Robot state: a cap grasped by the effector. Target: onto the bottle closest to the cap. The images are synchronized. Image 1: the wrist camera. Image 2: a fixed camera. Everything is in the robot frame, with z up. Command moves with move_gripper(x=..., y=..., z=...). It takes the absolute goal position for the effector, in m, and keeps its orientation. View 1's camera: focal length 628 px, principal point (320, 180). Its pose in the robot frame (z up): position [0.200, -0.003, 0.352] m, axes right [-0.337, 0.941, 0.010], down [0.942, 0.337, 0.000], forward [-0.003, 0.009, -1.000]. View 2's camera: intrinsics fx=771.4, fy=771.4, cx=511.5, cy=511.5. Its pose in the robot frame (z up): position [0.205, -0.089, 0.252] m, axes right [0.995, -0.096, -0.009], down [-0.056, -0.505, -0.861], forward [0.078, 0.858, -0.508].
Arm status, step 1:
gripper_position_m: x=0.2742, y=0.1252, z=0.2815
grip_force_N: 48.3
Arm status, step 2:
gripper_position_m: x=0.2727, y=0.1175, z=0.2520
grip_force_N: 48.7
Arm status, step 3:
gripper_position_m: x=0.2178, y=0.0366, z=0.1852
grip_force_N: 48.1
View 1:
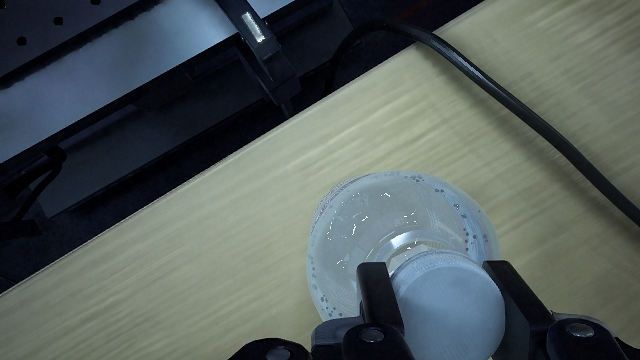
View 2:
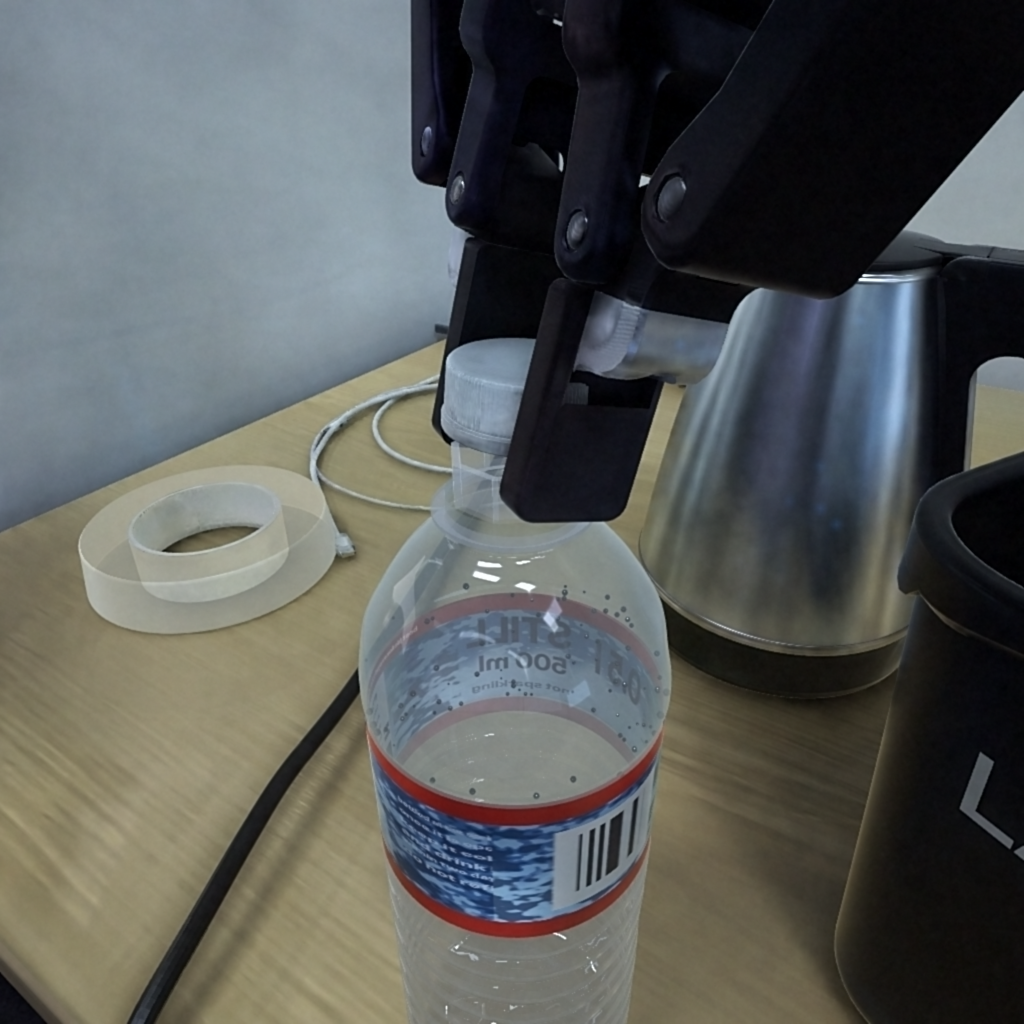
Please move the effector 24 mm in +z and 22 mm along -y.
move_gripper(x=0.2178, y=0.0146, z=0.2092)
